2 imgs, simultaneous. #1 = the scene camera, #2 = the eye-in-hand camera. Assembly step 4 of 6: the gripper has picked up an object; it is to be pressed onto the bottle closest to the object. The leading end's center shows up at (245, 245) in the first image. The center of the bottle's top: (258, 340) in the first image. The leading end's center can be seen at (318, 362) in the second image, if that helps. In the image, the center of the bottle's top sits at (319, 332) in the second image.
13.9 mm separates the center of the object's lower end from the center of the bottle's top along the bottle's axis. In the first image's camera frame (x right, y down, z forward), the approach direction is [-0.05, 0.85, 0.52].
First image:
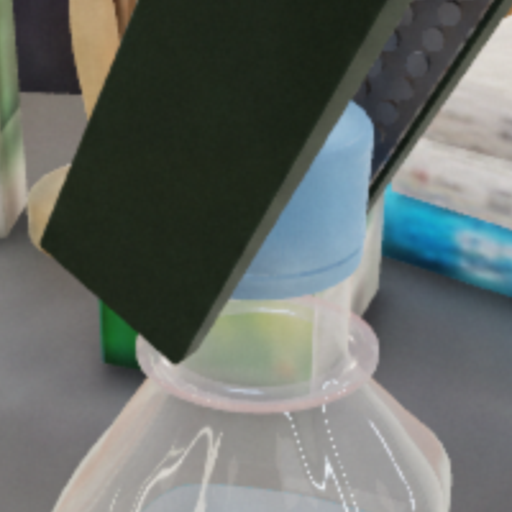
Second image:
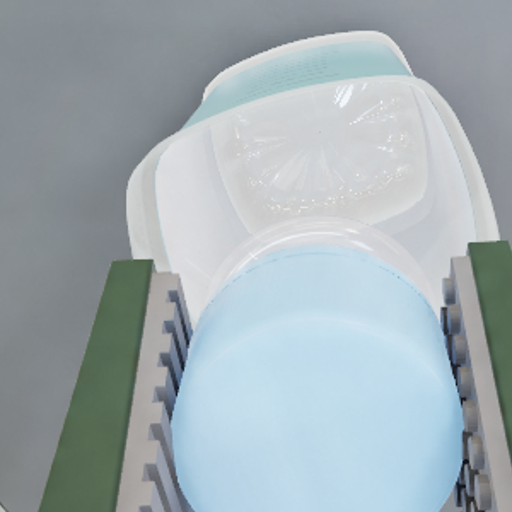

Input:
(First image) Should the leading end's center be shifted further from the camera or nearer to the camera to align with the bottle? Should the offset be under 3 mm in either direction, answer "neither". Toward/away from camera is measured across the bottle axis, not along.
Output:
neither

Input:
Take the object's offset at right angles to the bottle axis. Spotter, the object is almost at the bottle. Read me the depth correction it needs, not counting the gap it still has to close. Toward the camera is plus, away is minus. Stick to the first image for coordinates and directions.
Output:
+1.2 mm

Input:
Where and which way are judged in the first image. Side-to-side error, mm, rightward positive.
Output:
-2.0 mm

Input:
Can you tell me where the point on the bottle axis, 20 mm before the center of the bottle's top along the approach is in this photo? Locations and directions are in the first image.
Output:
(261, 207)

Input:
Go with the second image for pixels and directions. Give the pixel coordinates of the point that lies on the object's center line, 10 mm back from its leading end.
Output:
(318, 405)

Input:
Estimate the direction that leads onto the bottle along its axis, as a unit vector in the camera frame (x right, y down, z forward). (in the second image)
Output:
[-0.03, -0.25, 0.97]

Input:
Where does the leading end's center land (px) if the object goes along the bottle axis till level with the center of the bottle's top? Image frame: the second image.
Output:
(318, 317)

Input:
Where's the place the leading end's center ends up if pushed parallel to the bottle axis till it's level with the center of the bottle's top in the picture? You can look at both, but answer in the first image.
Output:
(244, 336)
